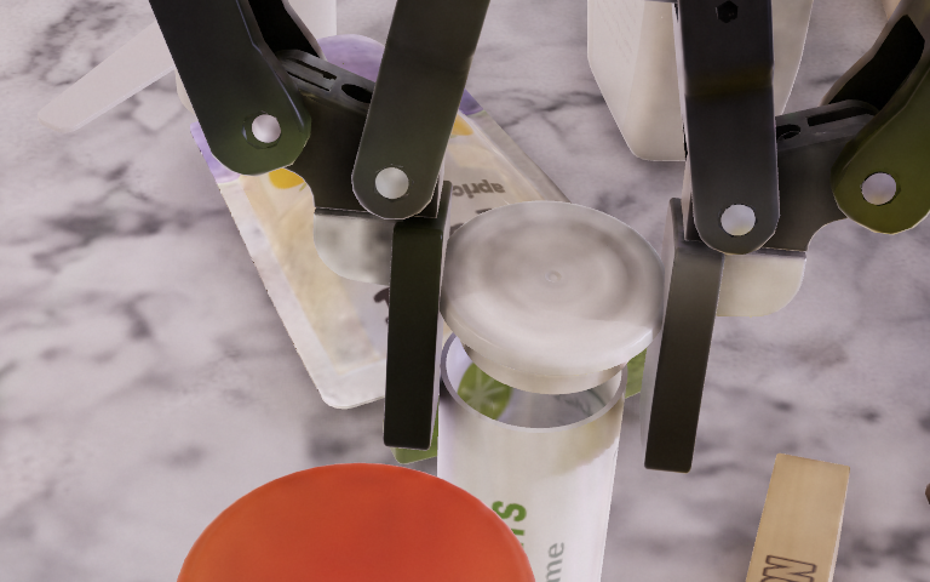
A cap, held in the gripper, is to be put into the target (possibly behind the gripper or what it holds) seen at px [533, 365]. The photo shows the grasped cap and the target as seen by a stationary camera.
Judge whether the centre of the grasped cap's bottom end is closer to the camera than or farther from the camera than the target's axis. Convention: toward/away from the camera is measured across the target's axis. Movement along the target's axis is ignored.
closer
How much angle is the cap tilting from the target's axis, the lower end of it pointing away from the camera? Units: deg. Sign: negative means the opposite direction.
3.6
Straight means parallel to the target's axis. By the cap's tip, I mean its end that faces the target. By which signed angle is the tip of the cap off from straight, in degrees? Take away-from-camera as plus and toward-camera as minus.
+3.6°
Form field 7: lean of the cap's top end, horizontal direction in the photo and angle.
Right, 1.7°
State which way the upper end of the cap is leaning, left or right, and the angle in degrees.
Right, 1.7 degrees
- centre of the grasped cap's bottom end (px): [546, 327]
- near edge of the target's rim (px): [528, 428]
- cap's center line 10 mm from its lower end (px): [552, 280]
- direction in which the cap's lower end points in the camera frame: [-0.05, 0.71, 0.70]
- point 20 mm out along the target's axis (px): [540, 268]
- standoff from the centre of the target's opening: 11 mm
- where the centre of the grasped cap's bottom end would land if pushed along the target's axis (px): [542, 379]
